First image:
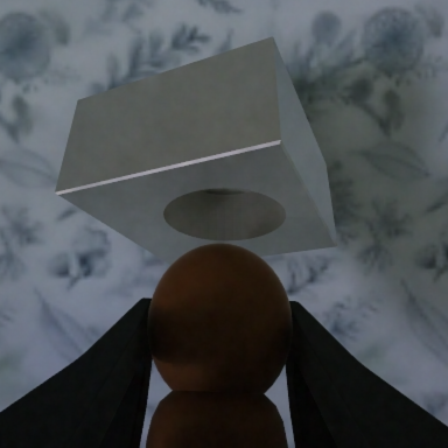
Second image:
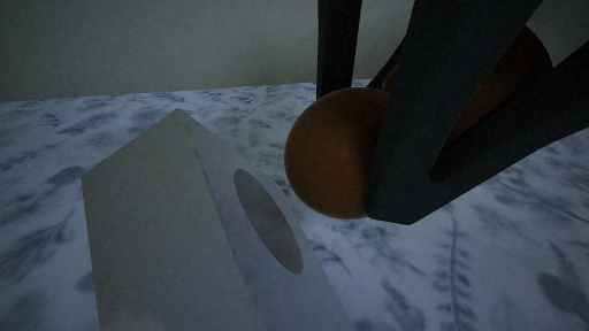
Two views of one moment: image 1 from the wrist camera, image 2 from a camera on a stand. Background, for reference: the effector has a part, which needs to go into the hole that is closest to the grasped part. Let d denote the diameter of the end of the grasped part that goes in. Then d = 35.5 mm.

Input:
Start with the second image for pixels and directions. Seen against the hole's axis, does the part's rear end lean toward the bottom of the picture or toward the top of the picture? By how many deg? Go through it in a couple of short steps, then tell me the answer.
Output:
Leading end at (292, 188)
50 mm back along its center line: (449, 97)
If it were straight, that would be at (446, 88)
The difference has a component of 8.8 px toward the bottom of the picture
At about 3.7 px/mm, that's 8.8 / 3.7 = 2.4 mm
Its rear end leans asin(2.4 / 50) = 3° that way, so its leading end points toward the top of the picture
So: down, 3°

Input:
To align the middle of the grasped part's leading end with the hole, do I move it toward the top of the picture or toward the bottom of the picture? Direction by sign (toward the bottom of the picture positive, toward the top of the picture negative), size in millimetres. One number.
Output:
4.2

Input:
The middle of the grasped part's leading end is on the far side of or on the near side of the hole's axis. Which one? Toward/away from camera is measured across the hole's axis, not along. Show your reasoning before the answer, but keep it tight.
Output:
The second image: leading end at (292, 188), hole at (270, 218)
The first image: leading end at (221, 246), hole at (224, 217)
Let g be the gap along the axis, d the offset away from the second image's camera, and s the offset downward in the second image
s ≈ -4.2 mm
In the second image it looks 9.8 mm out along the axis: 0.97 g + 0.26 d + 0.01 s = 9.8
In the first image it looks -0.8 mm across the axis (right is positive): 0.74 d - 0.67 s = -0.8
Solving: g = 11.5 mm, d = -4.9 mm
So: near side

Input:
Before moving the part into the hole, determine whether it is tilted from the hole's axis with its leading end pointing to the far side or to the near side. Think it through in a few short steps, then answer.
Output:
If it were straight, the part would be seen about 81° from end-on
It's seen about 83° from end-on
Its rear end leans 83 - 81 = 2° to the far side, so its leading end points to the near side
So: near side
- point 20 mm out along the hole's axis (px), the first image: (224, 284)
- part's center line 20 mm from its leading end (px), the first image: (219, 323)
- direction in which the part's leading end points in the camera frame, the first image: [0.03, -0.88, 0.48]
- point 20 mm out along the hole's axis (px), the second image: (325, 183)
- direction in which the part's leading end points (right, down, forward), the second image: [-0.86, 0.50, 0.08]
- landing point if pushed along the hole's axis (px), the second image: (259, 209)
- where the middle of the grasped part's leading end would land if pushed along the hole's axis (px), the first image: (221, 208)

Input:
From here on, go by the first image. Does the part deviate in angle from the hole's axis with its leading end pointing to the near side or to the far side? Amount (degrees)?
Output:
near side, 3°

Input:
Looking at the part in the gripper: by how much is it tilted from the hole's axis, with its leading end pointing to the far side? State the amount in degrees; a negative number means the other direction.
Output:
-3
